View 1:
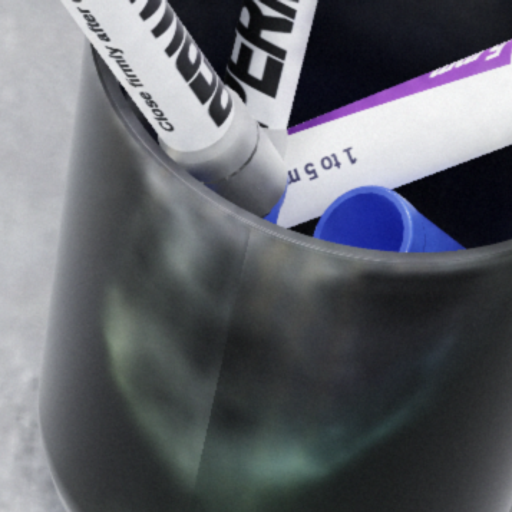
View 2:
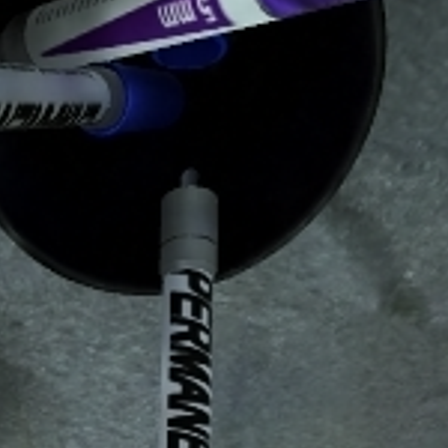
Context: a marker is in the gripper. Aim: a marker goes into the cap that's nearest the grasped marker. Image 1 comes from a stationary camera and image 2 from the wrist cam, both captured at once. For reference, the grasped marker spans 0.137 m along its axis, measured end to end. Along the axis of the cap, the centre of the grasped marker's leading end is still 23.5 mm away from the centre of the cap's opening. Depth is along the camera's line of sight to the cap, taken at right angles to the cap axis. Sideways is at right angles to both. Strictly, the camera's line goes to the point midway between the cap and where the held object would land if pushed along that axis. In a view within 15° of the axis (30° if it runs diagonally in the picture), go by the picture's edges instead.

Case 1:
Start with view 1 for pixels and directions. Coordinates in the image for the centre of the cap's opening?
[361, 237]
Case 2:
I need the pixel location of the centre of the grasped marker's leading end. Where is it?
[264, 212]
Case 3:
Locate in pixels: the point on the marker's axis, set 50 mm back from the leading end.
[130, 23]
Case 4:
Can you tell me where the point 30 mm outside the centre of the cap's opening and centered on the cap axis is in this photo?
[263, 167]
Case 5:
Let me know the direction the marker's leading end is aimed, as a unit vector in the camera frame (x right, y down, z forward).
[0.31, 0.48, 0.82]
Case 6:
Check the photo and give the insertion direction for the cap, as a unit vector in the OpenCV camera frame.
[0.44, 0.32, 0.84]
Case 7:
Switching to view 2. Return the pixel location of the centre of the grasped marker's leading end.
[190, 169]
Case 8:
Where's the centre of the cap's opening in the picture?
[188, 51]
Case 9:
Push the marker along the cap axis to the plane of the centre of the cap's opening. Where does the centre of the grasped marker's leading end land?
[190, 62]
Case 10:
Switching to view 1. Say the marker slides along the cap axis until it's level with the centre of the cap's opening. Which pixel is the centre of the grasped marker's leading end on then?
[340, 265]
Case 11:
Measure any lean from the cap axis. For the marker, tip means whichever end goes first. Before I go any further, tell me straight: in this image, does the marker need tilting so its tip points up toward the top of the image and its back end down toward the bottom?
Yes
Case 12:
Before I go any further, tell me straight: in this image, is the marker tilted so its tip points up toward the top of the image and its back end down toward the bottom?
No
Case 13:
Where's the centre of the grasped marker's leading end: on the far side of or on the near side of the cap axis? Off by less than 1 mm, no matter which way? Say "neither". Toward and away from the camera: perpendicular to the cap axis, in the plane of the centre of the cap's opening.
neither
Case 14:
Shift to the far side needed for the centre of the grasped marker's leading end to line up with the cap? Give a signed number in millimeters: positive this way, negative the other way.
-0.2
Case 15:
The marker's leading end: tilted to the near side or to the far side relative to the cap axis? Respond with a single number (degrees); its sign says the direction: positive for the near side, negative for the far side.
0
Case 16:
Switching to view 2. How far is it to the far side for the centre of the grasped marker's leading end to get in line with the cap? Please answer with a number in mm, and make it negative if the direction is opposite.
-5.1
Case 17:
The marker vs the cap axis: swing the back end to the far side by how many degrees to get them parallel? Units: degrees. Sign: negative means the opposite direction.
12
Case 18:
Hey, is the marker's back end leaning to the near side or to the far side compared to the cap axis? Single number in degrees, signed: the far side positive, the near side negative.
-12
